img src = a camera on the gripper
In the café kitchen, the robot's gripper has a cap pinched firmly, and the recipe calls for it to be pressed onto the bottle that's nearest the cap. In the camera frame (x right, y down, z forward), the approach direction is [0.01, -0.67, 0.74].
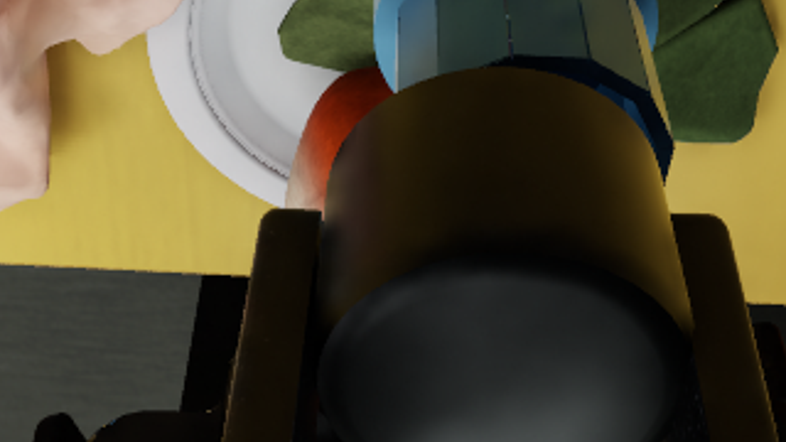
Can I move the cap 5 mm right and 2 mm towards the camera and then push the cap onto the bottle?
Not yet. Swing the cap's tail end 3.2° away from the camera, pivoting on its leading end. Then make that move, and push it straight on.
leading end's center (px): (492, 204)
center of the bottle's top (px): (531, 168)
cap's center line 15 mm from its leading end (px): (495, 297)
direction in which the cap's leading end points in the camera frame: [0.04, -0.63, 0.77]
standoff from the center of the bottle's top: 4 mm
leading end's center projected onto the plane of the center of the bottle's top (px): (490, 182)
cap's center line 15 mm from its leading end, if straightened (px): (499, 302)
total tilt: 3.5°
